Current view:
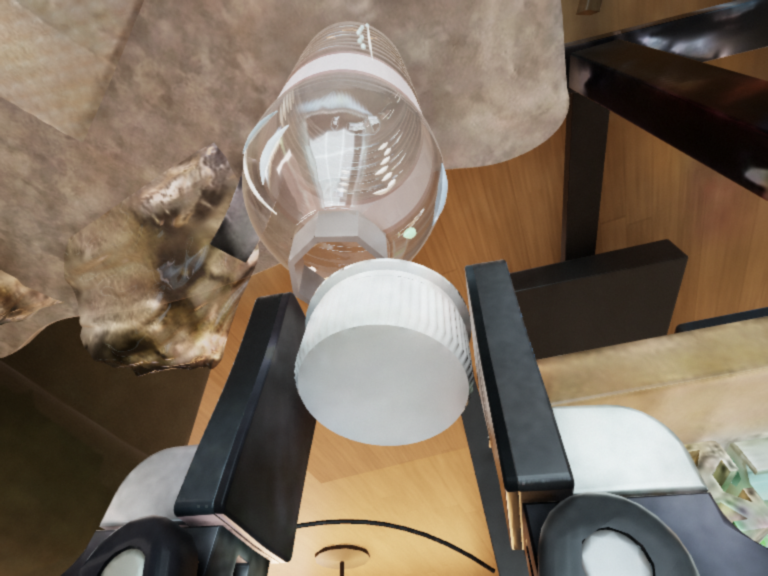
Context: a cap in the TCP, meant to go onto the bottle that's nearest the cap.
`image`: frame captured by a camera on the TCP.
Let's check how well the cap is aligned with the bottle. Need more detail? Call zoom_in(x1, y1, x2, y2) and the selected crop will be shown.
zoom_in(260, 160, 560, 460)
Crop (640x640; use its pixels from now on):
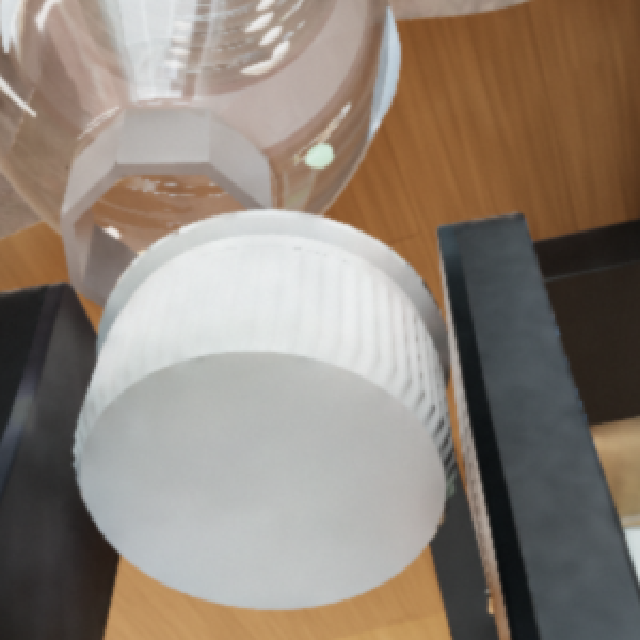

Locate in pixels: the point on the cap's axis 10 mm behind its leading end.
(265, 440)

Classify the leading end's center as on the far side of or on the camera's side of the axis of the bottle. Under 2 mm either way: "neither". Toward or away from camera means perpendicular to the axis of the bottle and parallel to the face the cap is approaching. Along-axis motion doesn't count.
camera's side

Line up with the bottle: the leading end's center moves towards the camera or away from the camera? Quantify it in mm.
4.8 mm away

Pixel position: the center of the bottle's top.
(169, 252)

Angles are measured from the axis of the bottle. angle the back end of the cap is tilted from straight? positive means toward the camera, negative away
+5°

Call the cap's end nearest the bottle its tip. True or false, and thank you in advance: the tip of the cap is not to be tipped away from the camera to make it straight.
True

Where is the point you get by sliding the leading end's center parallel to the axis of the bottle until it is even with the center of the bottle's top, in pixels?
(262, 216)

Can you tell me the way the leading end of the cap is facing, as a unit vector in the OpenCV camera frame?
[0.06, -0.55, 0.84]

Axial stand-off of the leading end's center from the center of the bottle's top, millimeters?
22.1 mm

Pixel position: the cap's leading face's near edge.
(282, 208)

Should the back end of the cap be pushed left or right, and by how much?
Right, 6°

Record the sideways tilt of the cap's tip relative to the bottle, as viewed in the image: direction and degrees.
Right, 6°

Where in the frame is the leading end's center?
(272, 360)

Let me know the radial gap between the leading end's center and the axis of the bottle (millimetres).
11.2
